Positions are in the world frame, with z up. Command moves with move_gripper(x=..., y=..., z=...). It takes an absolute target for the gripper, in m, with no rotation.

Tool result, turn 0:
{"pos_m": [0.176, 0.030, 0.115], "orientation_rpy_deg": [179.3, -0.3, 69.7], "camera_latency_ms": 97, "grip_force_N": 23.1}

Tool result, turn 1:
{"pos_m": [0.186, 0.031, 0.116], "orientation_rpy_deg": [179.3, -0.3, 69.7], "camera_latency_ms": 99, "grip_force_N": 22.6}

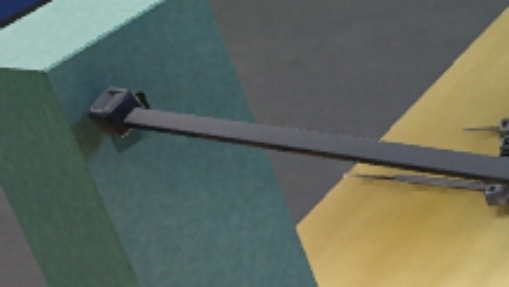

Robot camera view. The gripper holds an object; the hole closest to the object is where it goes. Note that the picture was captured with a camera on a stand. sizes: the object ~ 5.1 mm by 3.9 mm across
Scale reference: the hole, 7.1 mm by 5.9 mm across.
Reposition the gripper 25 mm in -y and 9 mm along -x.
move_gripper(x=0.177, y=0.006, z=0.116)

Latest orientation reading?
[179.3, -0.3, 69.7]

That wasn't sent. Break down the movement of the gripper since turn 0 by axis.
[0.010, 0.001, 0.001]
